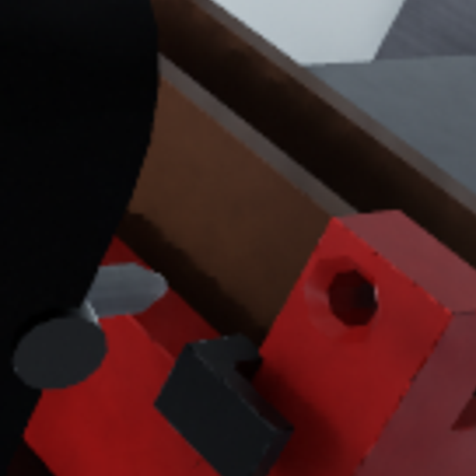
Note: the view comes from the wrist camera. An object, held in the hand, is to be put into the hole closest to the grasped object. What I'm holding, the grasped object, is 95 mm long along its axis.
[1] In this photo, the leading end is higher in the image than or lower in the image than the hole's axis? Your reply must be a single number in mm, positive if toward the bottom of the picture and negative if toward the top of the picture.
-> -5.2
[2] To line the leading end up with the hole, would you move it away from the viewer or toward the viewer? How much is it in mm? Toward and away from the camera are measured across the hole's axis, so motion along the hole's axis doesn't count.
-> 2.4 mm away
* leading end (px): (161, 284)
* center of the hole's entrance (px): (341, 300)
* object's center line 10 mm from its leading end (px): (99, 292)
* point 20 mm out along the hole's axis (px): (234, 317)
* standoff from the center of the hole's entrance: 33.8 mm
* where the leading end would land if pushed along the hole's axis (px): (348, 258)
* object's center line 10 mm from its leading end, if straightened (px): (100, 293)
